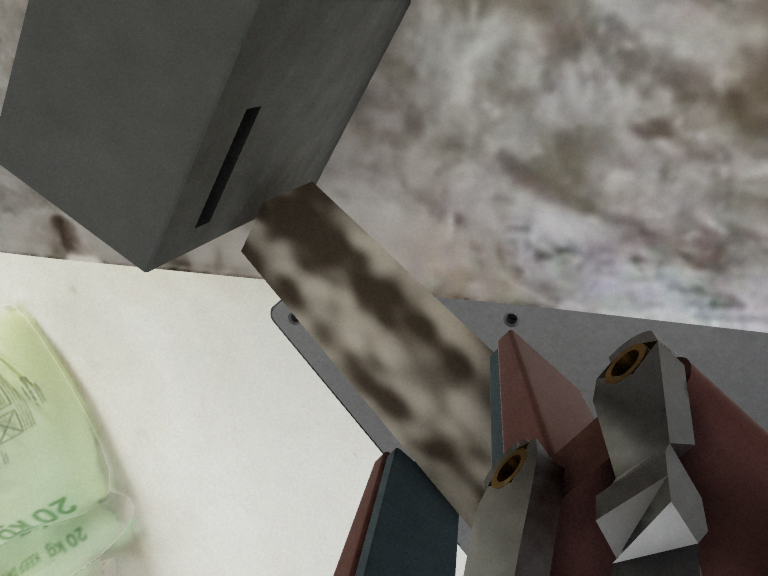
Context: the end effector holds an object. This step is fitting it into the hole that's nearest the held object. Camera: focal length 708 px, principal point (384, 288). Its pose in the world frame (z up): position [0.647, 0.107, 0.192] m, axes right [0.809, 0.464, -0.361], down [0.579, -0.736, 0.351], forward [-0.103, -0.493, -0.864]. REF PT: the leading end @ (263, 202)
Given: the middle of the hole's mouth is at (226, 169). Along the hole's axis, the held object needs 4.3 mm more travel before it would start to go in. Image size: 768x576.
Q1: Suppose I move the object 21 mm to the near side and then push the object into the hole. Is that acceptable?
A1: Not yet. Swing the object's tail end 11° toward the top of the picture and 6° to the far side, pivoting on its leading end. Turn it 28° counterclockwise, as seen from its tail end. Then make that move, and push it straight in.
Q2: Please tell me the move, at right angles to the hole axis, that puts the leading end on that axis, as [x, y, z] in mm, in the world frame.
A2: [0.0, 11.4, 17.5]
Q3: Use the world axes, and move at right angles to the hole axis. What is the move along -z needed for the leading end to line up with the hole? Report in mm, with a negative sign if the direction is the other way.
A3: -17
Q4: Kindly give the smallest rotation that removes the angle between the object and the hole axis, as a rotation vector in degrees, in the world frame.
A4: [0, 10, 6]
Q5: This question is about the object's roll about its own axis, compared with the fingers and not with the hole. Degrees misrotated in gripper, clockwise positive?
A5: +15°
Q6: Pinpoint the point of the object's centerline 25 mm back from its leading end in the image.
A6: (332, 275)
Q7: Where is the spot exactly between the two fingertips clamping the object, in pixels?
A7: (474, 433)
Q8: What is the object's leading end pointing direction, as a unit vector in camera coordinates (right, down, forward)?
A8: [-0.68, -0.71, 0.20]
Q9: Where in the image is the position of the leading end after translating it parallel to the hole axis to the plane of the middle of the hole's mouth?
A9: (250, 192)
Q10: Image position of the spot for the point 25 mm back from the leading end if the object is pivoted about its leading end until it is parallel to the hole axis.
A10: (346, 262)
